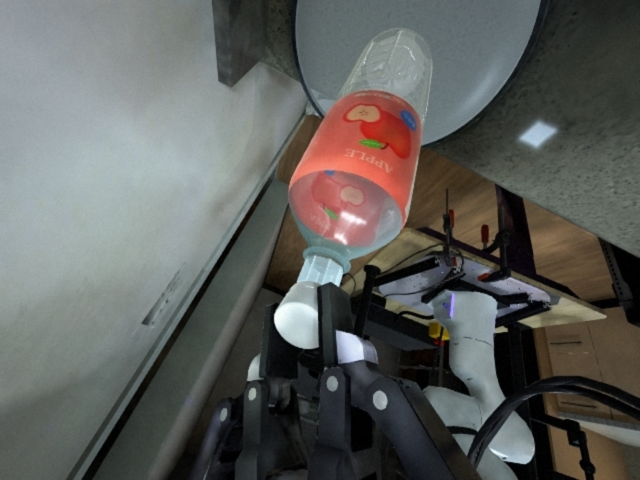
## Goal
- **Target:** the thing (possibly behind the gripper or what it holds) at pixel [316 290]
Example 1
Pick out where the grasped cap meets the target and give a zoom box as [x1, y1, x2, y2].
[260, 250, 360, 350]
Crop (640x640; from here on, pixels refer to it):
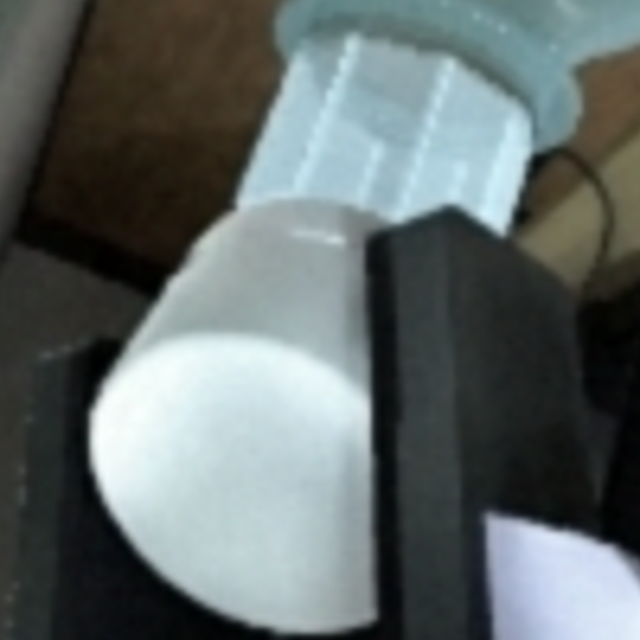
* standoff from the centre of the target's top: 8.7 mm
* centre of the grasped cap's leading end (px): (333, 342)
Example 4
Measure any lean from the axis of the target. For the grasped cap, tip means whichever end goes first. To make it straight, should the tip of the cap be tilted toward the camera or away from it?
The tip should be tilted 32° toward the camera.
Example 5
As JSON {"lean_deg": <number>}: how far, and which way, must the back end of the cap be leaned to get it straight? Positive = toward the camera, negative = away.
{"lean_deg": -32}
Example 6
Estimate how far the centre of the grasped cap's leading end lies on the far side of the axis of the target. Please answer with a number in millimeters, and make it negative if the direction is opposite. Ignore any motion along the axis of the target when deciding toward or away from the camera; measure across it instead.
-0.4
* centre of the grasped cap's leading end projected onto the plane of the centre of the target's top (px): (363, 256)
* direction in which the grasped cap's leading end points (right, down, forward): [0.30, -0.38, 0.87]
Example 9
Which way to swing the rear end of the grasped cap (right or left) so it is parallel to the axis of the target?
right
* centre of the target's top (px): (360, 256)
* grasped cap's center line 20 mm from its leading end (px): (250, 494)
